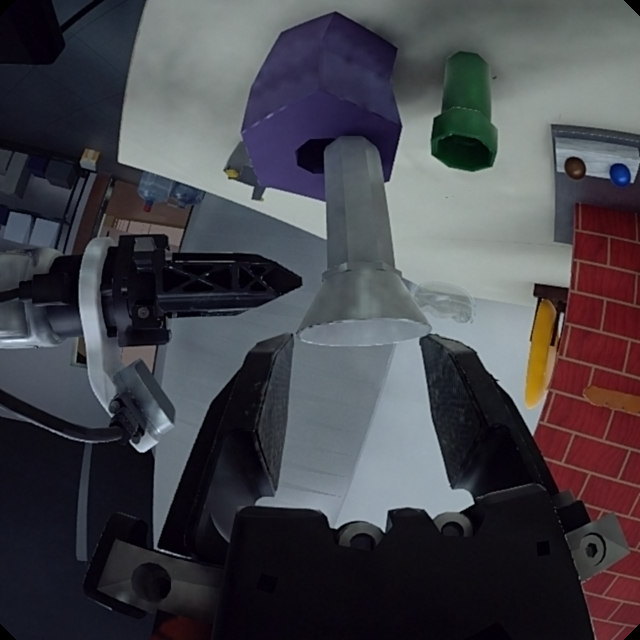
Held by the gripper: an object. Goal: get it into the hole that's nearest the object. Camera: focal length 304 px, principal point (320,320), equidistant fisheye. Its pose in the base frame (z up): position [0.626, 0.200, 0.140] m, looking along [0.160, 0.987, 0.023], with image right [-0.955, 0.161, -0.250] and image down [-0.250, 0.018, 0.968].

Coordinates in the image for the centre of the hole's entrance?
(322,157)
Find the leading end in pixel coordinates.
(350,152)
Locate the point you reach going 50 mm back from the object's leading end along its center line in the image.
(359,255)
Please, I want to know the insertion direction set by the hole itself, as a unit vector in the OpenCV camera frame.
[-0.01, -0.98, 0.21]
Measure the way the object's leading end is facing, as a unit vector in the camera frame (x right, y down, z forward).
[-0.01, -0.97, 0.24]
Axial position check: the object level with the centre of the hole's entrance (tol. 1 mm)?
yes
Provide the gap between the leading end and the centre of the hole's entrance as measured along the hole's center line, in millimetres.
0.6 mm
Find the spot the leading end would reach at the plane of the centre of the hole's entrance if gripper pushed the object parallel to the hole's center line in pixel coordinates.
(350,151)
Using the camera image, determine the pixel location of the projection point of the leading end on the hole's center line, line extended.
(322,158)
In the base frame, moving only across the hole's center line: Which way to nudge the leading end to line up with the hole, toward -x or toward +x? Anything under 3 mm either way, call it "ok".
+x
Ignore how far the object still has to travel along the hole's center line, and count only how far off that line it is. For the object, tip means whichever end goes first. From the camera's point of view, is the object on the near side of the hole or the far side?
The near side.
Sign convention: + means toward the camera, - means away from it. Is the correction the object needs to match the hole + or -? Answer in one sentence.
The correction is -.
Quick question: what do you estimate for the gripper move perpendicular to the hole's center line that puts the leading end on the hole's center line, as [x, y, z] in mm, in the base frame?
[11.5, 1.7, 3.9]
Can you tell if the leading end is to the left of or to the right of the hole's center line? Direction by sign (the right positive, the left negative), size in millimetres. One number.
12.0
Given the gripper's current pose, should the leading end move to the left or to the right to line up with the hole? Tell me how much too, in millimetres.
left, 12.0 mm
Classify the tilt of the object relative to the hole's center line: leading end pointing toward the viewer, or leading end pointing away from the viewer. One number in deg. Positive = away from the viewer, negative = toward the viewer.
1.5
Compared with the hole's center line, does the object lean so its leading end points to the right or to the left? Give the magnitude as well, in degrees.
left, 0.4 degrees
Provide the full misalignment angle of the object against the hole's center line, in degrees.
1.6 degrees
